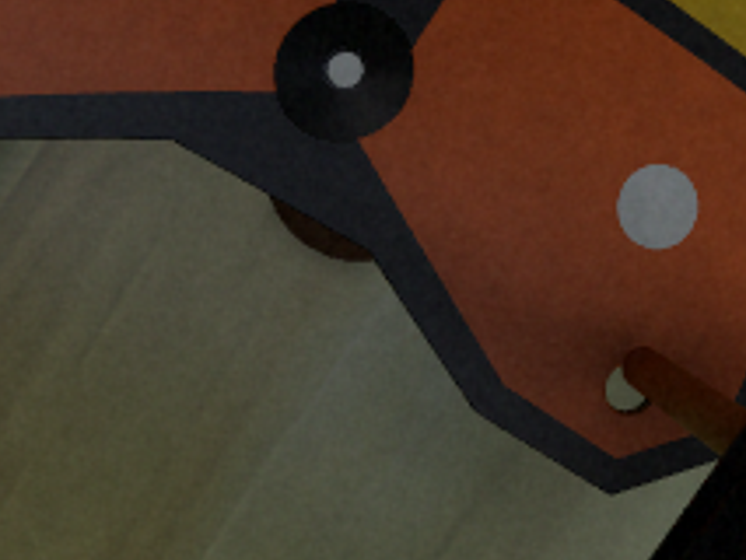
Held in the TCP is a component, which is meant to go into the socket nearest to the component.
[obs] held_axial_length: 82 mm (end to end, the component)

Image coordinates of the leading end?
(639,365)
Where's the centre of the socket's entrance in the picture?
(630,388)
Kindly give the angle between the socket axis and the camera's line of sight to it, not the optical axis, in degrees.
23
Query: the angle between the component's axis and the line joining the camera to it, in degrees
23
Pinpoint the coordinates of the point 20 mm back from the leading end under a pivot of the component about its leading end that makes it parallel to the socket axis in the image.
(678,388)
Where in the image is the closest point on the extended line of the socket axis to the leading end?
(636,392)
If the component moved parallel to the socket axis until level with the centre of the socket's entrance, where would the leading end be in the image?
(633,362)
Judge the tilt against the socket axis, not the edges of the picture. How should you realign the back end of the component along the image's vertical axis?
Tilt it up
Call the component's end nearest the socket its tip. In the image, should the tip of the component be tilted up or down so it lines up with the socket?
down
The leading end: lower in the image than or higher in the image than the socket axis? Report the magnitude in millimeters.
5.2 mm higher
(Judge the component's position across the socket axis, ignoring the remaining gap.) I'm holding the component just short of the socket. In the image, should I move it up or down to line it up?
down
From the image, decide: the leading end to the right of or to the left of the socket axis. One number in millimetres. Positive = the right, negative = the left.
0.6
